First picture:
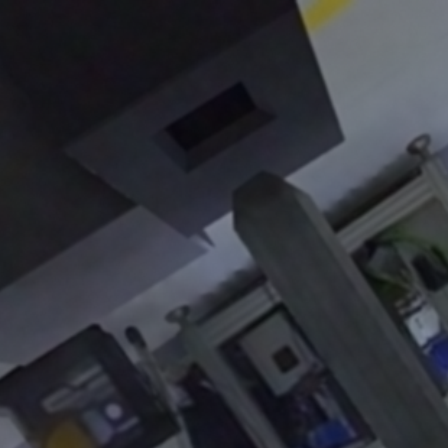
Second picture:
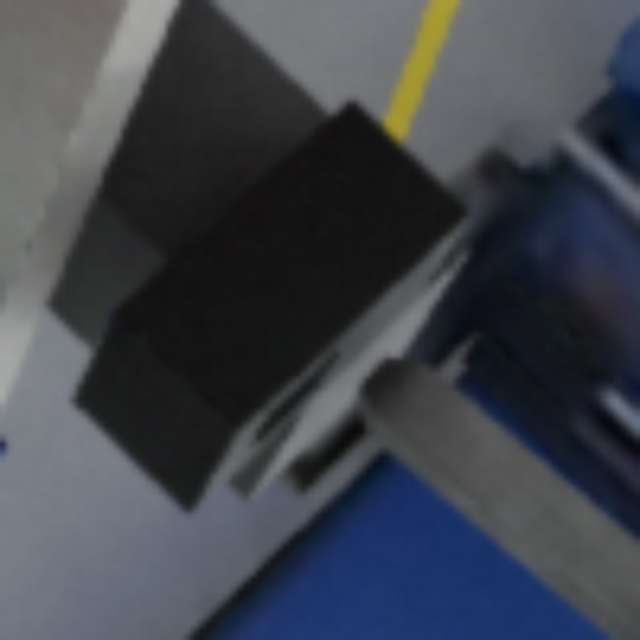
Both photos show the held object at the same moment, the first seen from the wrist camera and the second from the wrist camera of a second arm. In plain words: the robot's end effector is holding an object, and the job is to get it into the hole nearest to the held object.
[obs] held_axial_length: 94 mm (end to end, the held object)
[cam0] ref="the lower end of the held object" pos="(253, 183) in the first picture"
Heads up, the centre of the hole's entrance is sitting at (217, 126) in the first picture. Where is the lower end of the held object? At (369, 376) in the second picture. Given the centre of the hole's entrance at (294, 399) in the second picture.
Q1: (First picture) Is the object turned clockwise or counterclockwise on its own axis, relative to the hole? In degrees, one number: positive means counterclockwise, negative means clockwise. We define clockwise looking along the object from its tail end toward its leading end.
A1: 12

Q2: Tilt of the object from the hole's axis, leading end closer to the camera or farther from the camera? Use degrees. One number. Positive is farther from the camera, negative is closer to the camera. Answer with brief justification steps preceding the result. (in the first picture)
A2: If it were straight, the object would be seen about 72° from end-on
It's seen about 76° from end-on
Its tail end leans 76 - 72 = 4° farther from the camera, so its leading end points closer to the camera
Final answer: -4

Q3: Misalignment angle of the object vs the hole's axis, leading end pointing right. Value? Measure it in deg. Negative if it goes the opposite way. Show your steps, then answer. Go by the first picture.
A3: Leading end at (253, 183)
30 mm back along its center line: (388, 383)
If it were straight, that would be at (384, 385)
The difference has a component of 4.0 px right
At about 7.3 px/mm, that's 4.0 / 7.3 = 0.5 mm
Its tail end leans asin(0.5 / 30) = 1° that way, so its leading end points left
Final answer: -1

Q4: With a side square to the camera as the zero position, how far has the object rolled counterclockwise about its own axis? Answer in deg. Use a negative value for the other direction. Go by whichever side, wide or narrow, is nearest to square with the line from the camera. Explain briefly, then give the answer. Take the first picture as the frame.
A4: Across its leading end, its midline runs from (233, 197) to (273, 168)
Square to the camera, that would run from (231, 196) to (274, 169)
So it's rolled about 14° counterclockwise
Final answer: 14

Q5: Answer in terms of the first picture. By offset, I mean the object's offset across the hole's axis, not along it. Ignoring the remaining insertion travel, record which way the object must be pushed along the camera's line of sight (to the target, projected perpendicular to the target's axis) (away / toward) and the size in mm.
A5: Toward, 9.1 mm

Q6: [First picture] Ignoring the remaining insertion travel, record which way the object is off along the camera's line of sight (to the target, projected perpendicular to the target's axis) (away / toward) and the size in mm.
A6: Away, 9.1 mm
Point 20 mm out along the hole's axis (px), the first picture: (317, 279)
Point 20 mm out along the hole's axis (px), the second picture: (416, 517)
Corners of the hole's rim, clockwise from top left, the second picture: (270, 413), (341, 347), (317, 386), (247, 451)
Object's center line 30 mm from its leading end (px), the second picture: (563, 538)
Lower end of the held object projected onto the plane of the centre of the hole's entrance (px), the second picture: (344, 352)
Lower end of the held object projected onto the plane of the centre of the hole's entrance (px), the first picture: (234, 153)

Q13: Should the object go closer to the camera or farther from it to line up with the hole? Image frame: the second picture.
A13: Closer

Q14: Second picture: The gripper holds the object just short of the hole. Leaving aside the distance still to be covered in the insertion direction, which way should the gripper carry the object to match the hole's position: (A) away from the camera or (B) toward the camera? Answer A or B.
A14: B
